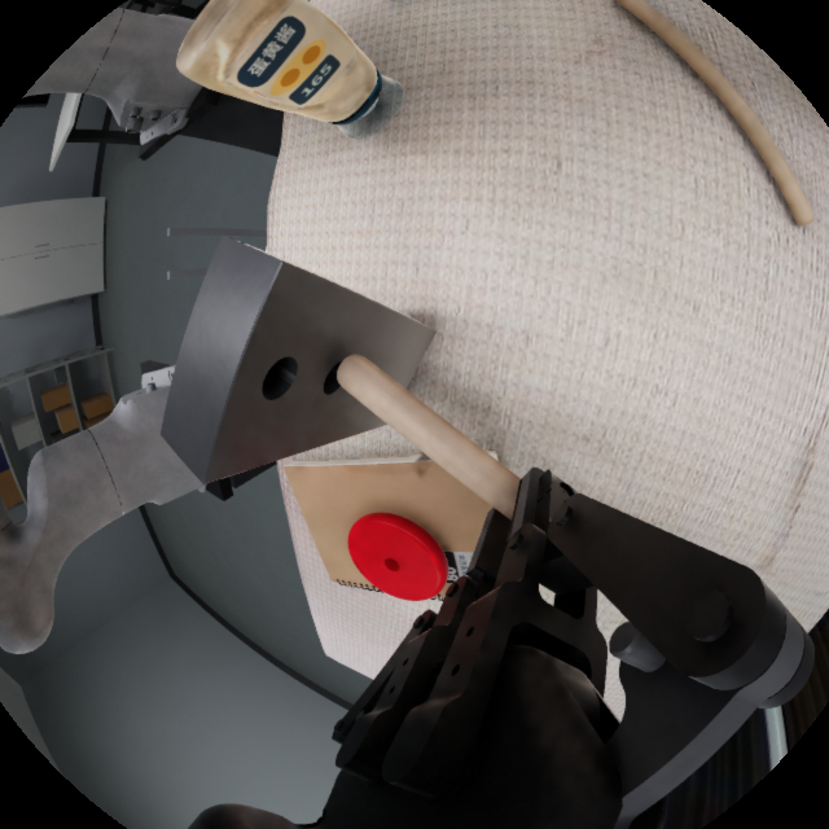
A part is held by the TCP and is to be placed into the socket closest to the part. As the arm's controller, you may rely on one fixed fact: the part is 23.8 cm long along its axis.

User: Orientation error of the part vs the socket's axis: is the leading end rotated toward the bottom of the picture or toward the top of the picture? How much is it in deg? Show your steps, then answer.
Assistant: Leading end at [344, 364]
50 mm back along its center line: [445, 441]
If it were straight, that would be at [451, 431]
The difference has a component of 11.8 px toward the bottom of the picture
At about 2.72 px/mm, that's 11.8 / 2.72 = 4.3 mm
Its tail end leans asin(4.3 / 50) = 5° that way, so its leading end points toward the top of the picture
Final answer: up, 5°
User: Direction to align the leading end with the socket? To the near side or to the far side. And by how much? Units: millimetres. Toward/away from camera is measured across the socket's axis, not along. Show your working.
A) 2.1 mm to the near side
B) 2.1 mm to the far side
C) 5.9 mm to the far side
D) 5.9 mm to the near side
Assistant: Leading end at [344, 364], socket at [336, 377]
Gap along the axis ≈ 3.1 mm
Pushed straight in, it lands at [338, 361]
Its miss has a component of 6.5 px to the near side
Scale that way ≈ 1.11 px/mm
Offset = 6.5 / 1.11 = 5.9 mm
Final answer: C
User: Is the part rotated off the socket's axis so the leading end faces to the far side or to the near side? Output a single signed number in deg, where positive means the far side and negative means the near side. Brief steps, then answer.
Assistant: If it were straight, the part would be seen about 63° from end-on
It's seen about 68° from end-on
Its tail end leans 68 - 63 = 5° to the far side, so its leading end points to the near side
Final answer: -5
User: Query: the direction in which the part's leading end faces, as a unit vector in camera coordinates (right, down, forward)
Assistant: [-0.79, -0.60, 0.14]
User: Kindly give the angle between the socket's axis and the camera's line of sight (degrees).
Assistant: 63°
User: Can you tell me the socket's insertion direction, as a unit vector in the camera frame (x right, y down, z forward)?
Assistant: [-0.83, -0.52, 0.22]
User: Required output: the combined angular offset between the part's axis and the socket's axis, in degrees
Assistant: 7°
